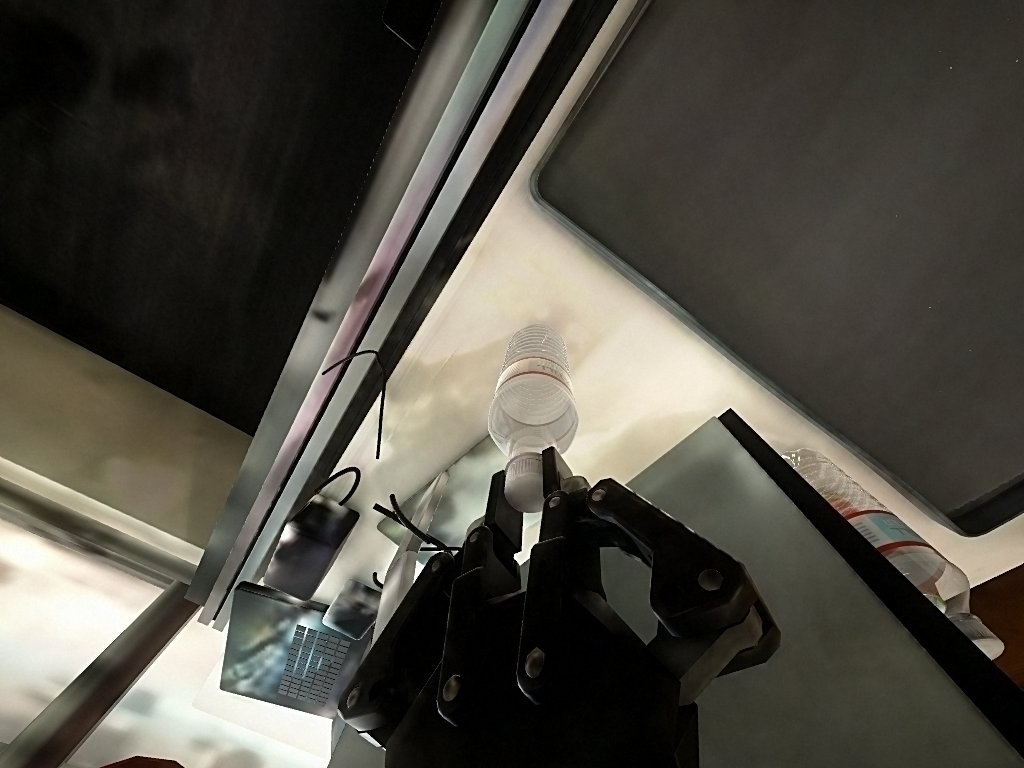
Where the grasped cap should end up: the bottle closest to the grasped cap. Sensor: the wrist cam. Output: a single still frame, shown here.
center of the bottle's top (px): (530, 466)
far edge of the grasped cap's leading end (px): (529, 492)
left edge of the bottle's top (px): (510, 464)
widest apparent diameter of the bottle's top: 40 px
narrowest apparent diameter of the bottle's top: 32 px
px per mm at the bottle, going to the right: 1.8
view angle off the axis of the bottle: 38°
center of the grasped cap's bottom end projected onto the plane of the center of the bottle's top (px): (531, 460)
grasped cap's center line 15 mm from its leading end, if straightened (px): (529, 492)
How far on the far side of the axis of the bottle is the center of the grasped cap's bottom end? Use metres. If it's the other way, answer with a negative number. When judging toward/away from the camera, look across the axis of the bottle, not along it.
-0.004
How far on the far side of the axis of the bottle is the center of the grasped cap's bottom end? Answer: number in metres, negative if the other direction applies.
-0.004
